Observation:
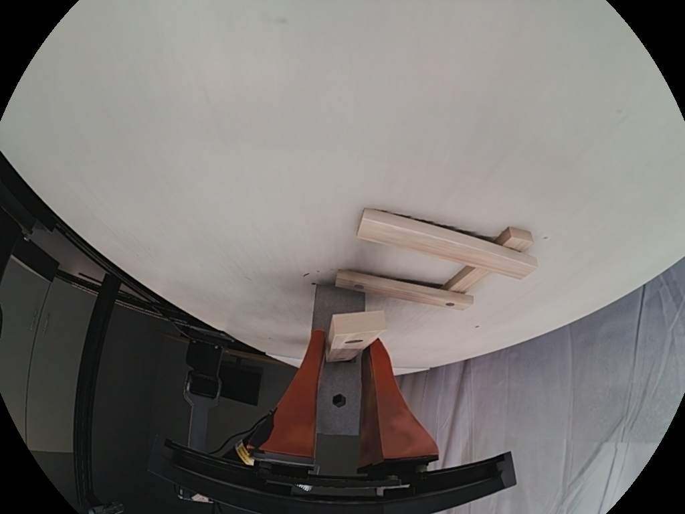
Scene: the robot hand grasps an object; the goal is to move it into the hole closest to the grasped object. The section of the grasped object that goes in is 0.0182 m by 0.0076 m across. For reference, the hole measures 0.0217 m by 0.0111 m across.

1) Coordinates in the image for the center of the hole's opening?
(342, 355)
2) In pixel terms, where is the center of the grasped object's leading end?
(338, 356)
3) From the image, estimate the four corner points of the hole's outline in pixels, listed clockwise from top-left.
(328, 346), (356, 349), (356, 363), (327, 360)
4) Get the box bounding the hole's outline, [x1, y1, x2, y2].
[327, 346, 356, 363]
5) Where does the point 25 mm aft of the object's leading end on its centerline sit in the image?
(340, 352)
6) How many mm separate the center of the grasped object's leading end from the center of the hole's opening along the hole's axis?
Unclear when looking along the axis: probably 0 to 13 mm. A look from the side would settle it.
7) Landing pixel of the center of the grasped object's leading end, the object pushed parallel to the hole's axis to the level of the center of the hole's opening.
(337, 356)
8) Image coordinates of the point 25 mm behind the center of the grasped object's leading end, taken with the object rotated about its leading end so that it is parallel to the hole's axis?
(341, 352)
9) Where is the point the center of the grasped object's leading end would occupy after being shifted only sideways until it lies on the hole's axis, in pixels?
(342, 354)
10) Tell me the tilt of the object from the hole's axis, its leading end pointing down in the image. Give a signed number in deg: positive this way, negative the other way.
+1
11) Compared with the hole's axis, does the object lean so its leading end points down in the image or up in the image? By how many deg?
1° down
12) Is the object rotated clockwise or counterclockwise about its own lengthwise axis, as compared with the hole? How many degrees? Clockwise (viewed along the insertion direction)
10° counterclockwise
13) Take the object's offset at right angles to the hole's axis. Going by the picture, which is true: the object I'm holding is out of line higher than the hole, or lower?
lower
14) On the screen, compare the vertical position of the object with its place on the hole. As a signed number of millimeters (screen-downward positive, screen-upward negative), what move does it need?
-1 mm
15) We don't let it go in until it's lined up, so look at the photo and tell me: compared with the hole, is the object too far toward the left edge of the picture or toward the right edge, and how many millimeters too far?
Toward the left edge, 4 mm
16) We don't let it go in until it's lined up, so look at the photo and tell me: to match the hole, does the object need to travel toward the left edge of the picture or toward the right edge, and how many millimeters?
Toward the right edge, 4 mm
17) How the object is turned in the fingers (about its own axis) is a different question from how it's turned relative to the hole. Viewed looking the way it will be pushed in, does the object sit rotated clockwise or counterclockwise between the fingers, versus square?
counterclockwise
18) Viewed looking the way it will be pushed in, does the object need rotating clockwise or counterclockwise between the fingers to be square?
clockwise
